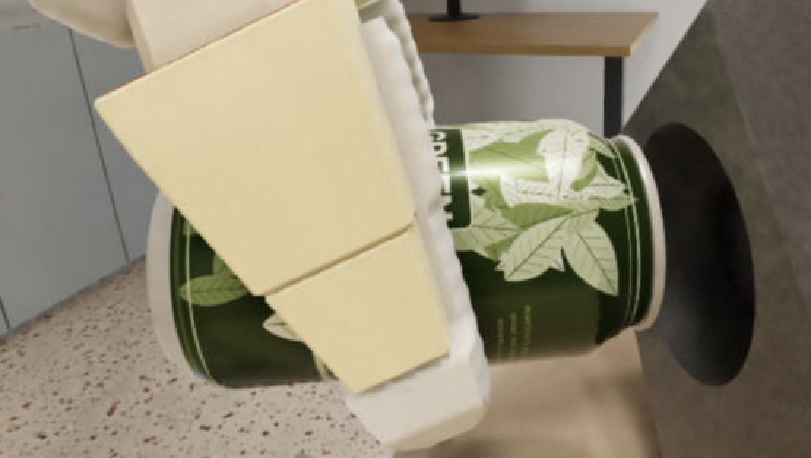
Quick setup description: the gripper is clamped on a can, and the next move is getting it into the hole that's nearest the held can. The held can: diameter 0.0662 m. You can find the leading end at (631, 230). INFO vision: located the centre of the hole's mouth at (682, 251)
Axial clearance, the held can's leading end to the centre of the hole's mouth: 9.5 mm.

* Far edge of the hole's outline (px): (637, 254)
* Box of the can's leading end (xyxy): [604, 135, 666, 329]
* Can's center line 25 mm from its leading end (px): (544, 237)
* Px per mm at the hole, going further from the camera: 1.6
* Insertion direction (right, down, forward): [0.99, -0.09, 0.13]
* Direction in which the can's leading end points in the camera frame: [0.99, -0.06, 0.08]
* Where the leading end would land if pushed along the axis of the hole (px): (662, 226)
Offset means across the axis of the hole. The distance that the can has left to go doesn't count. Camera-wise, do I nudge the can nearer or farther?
nearer
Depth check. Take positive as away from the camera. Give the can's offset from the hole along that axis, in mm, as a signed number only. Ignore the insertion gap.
+10.8
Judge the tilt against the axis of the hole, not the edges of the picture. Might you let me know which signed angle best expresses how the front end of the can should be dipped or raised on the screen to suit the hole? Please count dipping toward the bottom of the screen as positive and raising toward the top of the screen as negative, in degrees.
-2°
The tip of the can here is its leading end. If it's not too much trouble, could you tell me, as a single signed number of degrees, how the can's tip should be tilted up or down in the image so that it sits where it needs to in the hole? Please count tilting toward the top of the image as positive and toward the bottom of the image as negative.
+2°
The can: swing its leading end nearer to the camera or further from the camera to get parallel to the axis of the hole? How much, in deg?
3° further
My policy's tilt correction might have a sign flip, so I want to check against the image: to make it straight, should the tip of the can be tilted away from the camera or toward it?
The tip should be tilted away from the camera.
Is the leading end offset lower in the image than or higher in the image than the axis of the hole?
Higher
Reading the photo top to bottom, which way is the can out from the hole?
Toward the top
